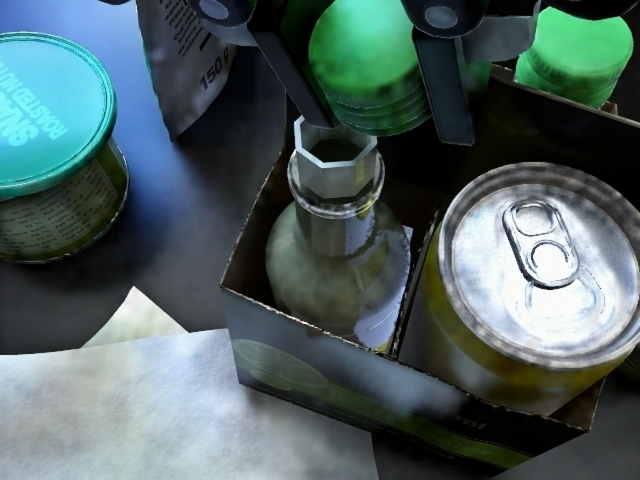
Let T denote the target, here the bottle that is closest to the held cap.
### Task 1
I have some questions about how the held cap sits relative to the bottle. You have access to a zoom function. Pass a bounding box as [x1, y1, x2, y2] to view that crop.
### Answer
[260, 0, 540, 280]
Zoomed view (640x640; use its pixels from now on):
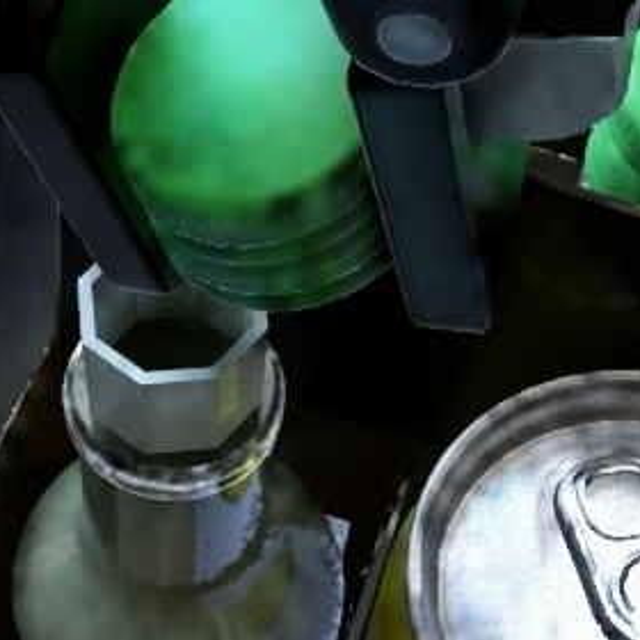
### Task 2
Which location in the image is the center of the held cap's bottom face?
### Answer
(297, 195)
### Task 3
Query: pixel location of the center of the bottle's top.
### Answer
(172, 302)
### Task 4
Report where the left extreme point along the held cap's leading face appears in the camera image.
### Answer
(163, 212)
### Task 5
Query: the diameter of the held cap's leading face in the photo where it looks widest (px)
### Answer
284 px
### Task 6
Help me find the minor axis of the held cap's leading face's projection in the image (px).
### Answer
229 px
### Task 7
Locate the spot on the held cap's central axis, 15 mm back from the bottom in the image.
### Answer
(257, 95)
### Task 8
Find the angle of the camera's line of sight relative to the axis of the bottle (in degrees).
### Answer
36°
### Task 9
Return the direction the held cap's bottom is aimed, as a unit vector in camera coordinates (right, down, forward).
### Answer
[0.31, 0.33, 0.89]
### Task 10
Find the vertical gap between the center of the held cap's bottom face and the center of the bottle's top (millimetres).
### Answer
19.0 mm
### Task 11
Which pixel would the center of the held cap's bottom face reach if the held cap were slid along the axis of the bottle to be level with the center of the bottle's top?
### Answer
(284, 317)
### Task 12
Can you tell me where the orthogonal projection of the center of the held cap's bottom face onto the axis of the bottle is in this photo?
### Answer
(170, 179)
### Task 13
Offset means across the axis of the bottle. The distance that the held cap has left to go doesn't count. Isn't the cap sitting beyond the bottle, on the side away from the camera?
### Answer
No
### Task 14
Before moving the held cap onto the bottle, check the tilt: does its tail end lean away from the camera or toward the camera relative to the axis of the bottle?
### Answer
toward
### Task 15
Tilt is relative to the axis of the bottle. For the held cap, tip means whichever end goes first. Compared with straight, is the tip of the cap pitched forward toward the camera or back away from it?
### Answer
The tip is pitched back away from the camera.
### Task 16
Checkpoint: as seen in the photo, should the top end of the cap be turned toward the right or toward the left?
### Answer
right
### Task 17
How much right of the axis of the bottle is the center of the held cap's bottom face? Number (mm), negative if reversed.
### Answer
11.6
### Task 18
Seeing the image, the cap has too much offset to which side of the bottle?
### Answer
The right
